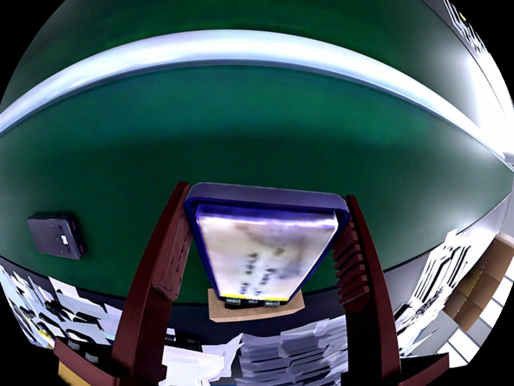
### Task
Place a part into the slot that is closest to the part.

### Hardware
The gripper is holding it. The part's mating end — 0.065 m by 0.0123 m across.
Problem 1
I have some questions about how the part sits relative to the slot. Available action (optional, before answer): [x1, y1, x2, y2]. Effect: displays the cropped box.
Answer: [150, 170, 340, 360]
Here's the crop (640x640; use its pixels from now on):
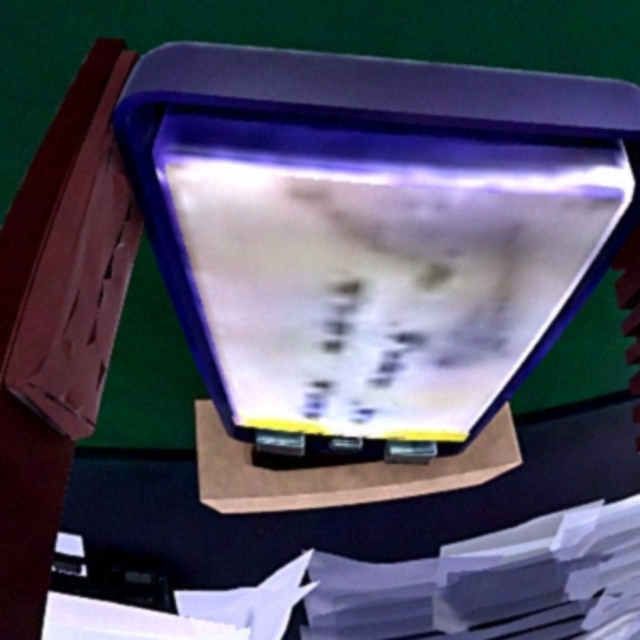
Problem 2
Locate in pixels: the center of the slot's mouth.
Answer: (361, 439)
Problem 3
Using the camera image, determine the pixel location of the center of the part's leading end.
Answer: (345, 442)
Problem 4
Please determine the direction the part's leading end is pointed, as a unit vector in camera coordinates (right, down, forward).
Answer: [-0.07, 0.74, 0.67]
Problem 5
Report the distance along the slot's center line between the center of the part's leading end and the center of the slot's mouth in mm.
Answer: Unclear when looking along the axis: probably 0 to 16 mm. A side view would settle it.
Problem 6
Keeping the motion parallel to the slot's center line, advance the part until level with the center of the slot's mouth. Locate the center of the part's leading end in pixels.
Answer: (345, 442)
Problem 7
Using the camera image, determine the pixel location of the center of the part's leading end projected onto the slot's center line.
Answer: (361, 439)
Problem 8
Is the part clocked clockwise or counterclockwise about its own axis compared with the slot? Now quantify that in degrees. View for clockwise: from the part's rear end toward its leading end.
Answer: clockwise, 11°
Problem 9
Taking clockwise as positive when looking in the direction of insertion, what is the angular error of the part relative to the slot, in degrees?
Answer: 11°
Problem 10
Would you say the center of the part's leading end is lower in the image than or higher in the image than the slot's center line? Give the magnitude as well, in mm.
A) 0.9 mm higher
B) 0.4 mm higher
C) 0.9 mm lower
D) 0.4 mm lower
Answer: C
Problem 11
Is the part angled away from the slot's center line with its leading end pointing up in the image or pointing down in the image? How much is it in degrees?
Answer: down, 4°
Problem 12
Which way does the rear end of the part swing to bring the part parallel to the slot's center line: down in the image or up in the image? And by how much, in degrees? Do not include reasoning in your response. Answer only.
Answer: down, 4°
